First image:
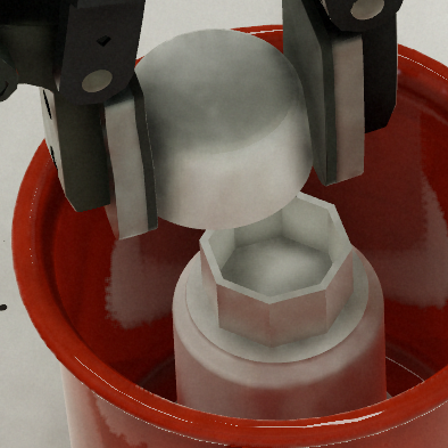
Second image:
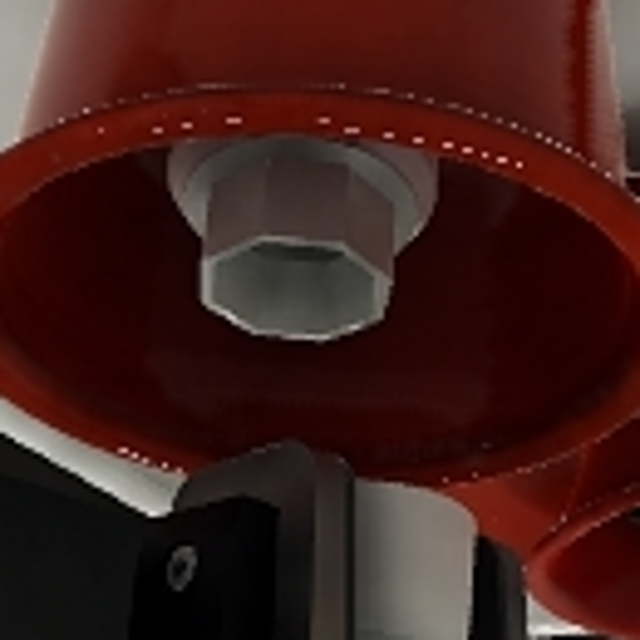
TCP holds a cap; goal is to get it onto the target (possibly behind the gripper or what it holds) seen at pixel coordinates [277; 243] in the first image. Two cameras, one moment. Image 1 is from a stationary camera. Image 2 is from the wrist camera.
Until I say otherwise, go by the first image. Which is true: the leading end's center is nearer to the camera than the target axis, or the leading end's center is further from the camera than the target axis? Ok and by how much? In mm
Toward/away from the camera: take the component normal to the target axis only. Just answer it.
4.7 mm nearer

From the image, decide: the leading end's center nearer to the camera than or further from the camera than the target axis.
Nearer

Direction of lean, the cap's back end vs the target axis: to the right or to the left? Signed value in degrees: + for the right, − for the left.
-0.8

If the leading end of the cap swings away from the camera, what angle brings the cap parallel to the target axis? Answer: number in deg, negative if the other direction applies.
-0.9

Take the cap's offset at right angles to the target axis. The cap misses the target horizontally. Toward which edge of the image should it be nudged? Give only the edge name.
right
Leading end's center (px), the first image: (216, 153)
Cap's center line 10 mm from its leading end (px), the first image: (213, 114)
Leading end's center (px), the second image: (345, 527)
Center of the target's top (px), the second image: (294, 291)
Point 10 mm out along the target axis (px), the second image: (289, 357)
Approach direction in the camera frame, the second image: [0.02, -0.87, 0.49]
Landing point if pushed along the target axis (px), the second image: (355, 319)
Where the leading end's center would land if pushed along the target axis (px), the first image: (223, 267)
